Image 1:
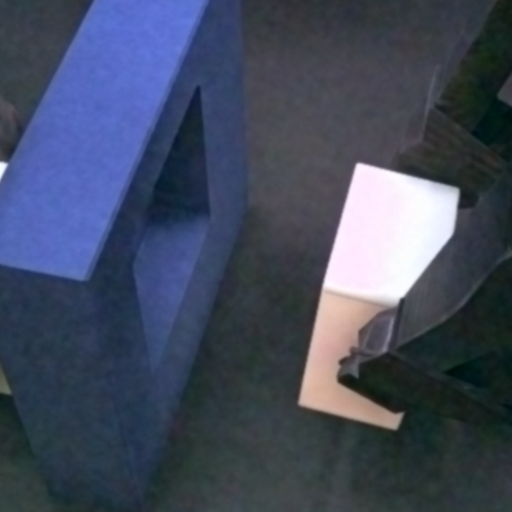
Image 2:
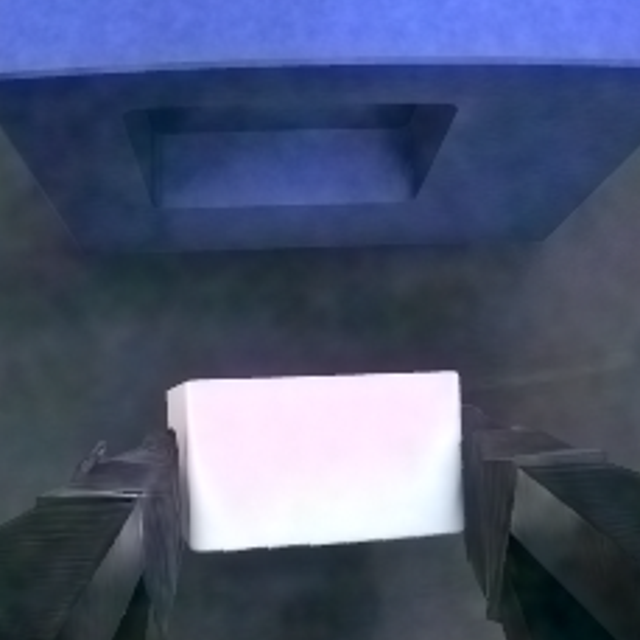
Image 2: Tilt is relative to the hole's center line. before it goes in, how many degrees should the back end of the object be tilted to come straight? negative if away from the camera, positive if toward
+5°
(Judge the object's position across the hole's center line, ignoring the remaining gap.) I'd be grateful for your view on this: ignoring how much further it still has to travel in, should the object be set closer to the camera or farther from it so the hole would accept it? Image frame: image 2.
closer
